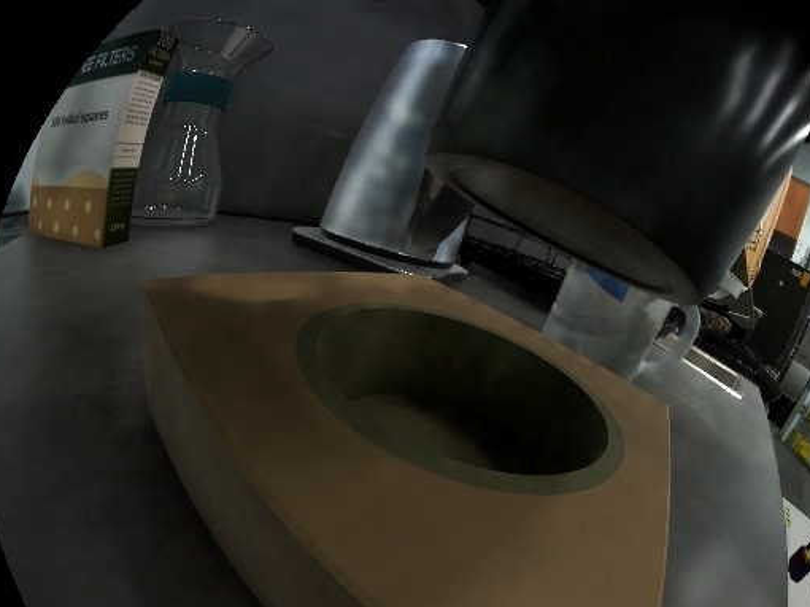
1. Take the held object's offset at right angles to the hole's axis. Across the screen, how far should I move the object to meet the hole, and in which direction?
6.4 mm to the left
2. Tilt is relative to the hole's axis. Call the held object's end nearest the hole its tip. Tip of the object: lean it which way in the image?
Right
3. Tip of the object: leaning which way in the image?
Left
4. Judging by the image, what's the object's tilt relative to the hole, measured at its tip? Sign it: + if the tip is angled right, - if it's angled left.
-5°
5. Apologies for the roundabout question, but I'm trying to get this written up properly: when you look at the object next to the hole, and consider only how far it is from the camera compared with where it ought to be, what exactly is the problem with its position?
It's too close to the camera
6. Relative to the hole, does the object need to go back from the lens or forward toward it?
Back from the lens, 4.9 mm.
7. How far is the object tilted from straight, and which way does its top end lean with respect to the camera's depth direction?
6 degrees, top end away from the camera
